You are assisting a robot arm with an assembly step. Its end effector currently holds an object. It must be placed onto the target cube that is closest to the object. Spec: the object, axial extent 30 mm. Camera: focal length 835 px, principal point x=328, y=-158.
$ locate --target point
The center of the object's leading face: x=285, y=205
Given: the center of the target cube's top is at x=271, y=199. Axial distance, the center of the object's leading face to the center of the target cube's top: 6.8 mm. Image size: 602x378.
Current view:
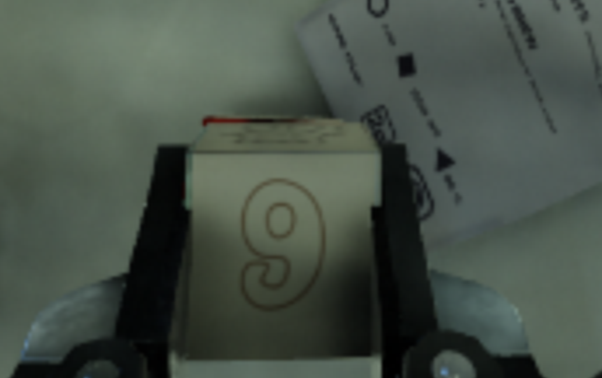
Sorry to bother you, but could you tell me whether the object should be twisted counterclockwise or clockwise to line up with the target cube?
Clockwise

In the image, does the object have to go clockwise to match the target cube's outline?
Yes.

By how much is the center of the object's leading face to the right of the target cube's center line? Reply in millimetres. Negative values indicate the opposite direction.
2.9

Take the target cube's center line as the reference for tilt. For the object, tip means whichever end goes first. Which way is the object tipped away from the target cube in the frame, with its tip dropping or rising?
rising
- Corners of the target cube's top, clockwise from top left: x=201, y=115, x=349, y=121, x=344, y=287, x=189, y=282
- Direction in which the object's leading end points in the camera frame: [-0.04, 0.19, 0.98]
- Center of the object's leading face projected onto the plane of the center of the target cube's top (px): x=286, y=201
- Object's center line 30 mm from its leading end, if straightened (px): x=278, y=231
